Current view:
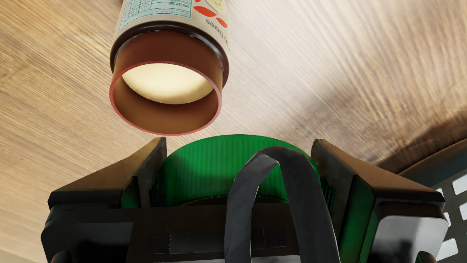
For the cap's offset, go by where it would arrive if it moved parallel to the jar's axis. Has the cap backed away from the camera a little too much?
No
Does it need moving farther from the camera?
Yes.
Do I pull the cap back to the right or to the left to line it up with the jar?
left
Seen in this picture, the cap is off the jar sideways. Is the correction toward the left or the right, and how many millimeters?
Toward the left, 36.4 mm
